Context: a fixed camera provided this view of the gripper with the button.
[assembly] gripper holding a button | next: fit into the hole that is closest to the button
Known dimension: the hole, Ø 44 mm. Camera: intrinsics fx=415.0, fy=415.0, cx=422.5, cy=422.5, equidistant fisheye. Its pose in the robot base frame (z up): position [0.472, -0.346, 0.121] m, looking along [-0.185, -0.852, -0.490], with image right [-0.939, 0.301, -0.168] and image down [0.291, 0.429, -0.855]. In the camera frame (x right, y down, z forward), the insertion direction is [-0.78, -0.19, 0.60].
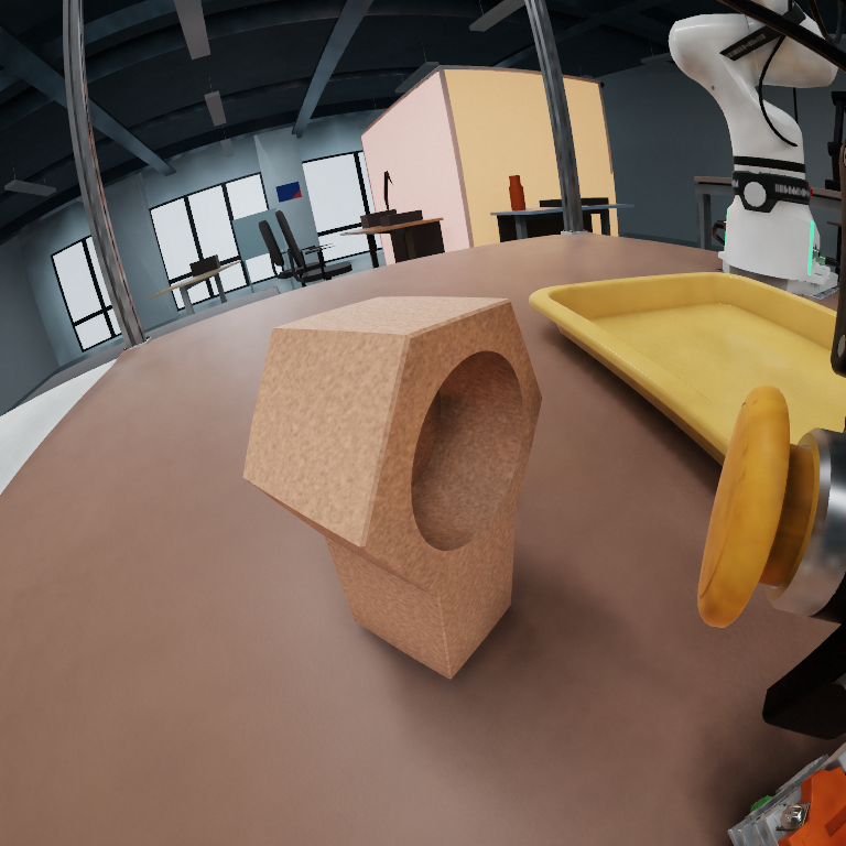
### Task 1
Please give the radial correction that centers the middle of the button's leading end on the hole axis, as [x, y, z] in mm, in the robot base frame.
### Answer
[-1.6, -1.1, -5.0]
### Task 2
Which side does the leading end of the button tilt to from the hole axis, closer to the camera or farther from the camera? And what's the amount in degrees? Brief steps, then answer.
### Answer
If it were straight, the button would be seen about 95° from end-on
It's seen about 94° from end-on
Its back end leans 95 - 94 = 1° closer to the camera, so its leading end points farther from the camera
Answer: farther, 1°
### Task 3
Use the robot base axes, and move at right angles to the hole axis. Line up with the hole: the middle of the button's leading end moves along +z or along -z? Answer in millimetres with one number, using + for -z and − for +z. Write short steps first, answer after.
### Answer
Move down in the image ≈ 2.6 mm, along [0.53, 0.36, -0.77]
Move farther from the camera ≈ 4.7 mm, along [-0.64, -0.43, -0.64]
z: 2.6 × -0.77 + 4.7 × -0.64 = -5.0 mm
Answer: 5.0
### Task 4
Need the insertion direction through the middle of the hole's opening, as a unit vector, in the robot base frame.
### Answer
[0.56, -0.83, 0.00]
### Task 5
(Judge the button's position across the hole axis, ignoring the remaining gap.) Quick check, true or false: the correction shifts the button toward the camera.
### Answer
False
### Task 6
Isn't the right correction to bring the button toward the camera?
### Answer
No
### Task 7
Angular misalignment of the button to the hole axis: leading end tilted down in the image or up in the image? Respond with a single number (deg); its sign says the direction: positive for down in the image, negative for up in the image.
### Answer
1
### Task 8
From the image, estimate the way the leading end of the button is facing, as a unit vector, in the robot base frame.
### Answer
[0.57, -0.82, -0.02]
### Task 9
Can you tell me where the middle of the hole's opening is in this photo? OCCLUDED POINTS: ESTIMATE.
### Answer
[477, 453]
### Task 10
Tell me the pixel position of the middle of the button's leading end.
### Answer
[715, 500]
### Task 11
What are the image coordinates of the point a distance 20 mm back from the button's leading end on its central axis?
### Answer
[820, 523]
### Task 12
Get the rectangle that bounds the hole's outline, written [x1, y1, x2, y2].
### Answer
[411, 350, 523, 550]
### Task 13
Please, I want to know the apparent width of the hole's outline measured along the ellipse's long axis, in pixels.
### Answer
205 px
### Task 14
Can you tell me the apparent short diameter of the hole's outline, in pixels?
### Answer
101 px
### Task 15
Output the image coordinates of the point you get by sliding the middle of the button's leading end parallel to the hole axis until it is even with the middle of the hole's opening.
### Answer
[470, 438]
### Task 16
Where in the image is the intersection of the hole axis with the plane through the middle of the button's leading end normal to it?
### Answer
[709, 514]
